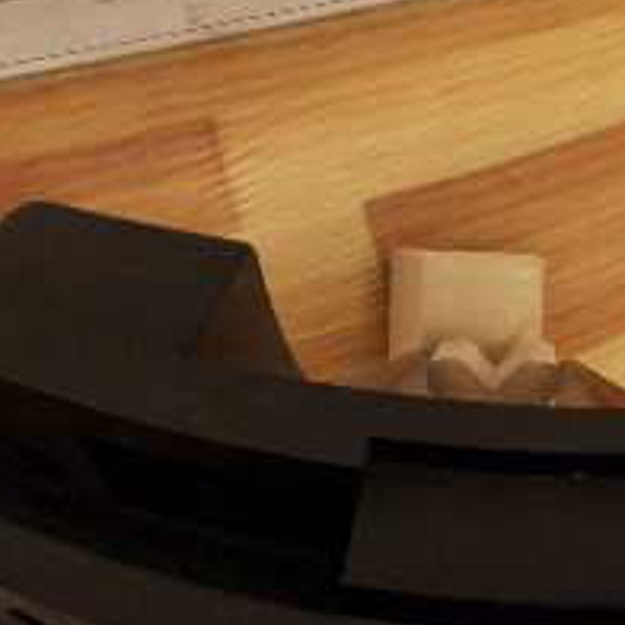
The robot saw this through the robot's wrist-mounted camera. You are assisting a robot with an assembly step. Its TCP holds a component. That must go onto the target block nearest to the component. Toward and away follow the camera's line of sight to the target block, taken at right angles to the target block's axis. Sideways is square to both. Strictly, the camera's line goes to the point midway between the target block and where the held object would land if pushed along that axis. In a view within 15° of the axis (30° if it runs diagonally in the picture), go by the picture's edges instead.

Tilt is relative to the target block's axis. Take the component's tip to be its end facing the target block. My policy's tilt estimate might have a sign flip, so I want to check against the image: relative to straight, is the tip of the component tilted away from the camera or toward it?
The tip is tilted away from the camera.
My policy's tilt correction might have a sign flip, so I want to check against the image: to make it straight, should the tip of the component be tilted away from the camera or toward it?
The tip should be tilted toward the camera.
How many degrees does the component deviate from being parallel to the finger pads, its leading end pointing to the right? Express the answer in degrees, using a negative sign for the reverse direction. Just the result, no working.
1
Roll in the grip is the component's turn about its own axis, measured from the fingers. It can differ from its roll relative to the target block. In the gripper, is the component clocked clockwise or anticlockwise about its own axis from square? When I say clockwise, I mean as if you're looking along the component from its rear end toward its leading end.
anticlockwise
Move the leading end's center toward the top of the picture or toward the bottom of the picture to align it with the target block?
up
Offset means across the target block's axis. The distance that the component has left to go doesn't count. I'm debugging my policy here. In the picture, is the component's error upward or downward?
Downward
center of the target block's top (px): (484, 322)
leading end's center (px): (494, 394)
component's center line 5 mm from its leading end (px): (494, 399)
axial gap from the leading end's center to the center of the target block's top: 7.3 mm
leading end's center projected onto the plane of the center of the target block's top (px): (483, 388)
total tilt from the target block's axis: 22 degrees
